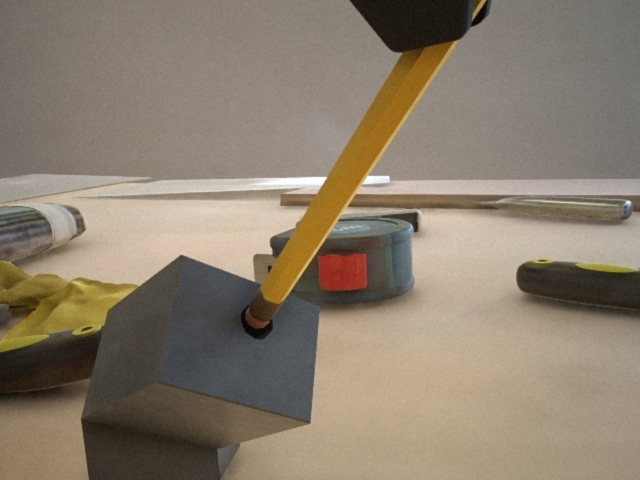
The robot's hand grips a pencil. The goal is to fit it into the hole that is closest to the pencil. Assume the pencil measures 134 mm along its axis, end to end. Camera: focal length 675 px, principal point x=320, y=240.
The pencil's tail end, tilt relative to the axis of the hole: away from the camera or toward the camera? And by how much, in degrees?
toward, 4°

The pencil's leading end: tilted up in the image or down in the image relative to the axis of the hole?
down

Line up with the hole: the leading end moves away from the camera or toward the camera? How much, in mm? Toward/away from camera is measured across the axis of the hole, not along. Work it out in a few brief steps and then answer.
Leading end at x=256, y=318, hole at x=257, y=321
Gap along the axis ≈ 1.1 mm
Pushed straight in, it lands at x=254, y=319
Its miss has a component of 1.7 px toward the camera
Scale that way ≈ 2.88 px/mm
Offset = 1.7 / 2.88 = 0.6 mm
So: away, 0.6 mm
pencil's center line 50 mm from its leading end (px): x=326, y=208
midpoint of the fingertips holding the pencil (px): x=440, y=38
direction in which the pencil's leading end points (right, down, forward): [-0.39, 0.59, 0.71]
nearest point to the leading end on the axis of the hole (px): x=259, y=319
